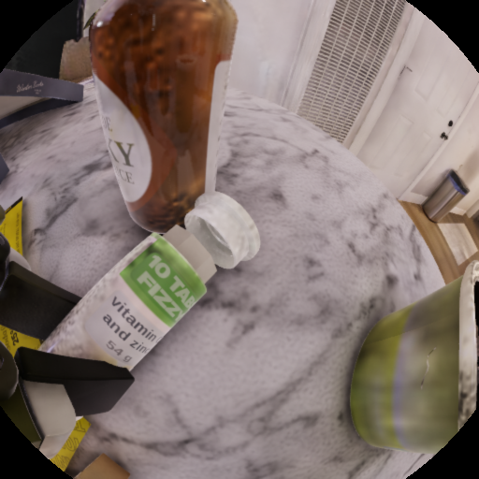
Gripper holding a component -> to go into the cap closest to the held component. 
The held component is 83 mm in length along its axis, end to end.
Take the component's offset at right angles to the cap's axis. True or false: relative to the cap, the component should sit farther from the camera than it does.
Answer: True
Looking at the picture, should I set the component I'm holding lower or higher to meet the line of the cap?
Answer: lower
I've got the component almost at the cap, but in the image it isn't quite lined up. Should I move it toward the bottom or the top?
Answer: bottom
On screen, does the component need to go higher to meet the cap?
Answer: No
